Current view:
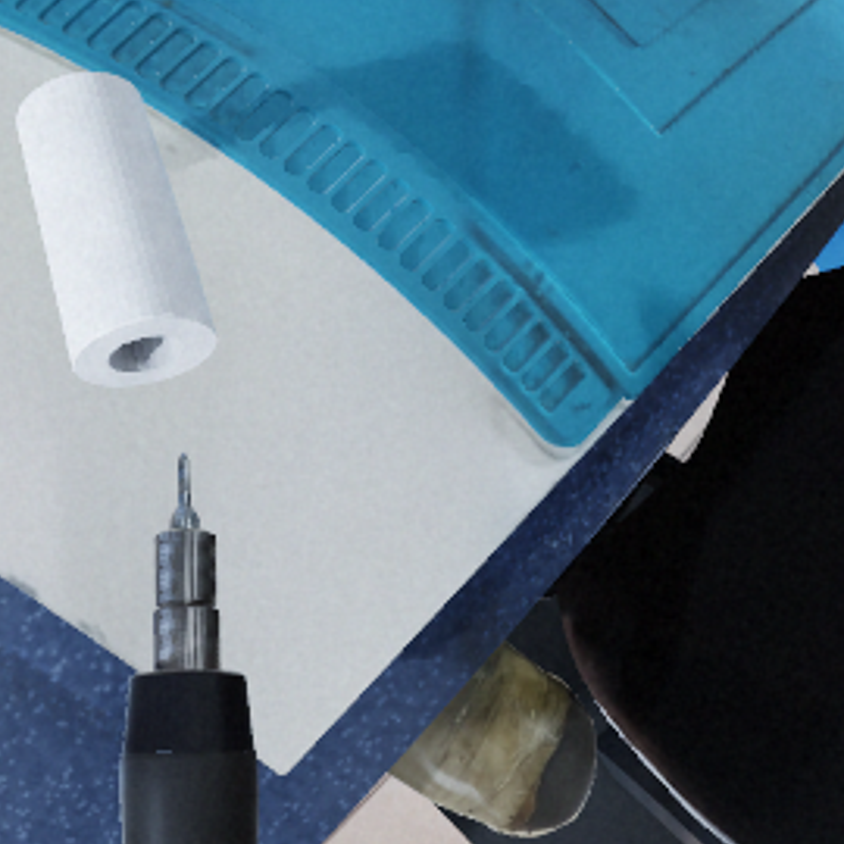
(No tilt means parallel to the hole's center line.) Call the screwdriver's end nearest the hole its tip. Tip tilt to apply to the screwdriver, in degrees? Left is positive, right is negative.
+11°

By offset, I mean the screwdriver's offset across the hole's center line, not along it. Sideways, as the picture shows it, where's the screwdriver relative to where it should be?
Too far right

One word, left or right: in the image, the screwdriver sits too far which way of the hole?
right
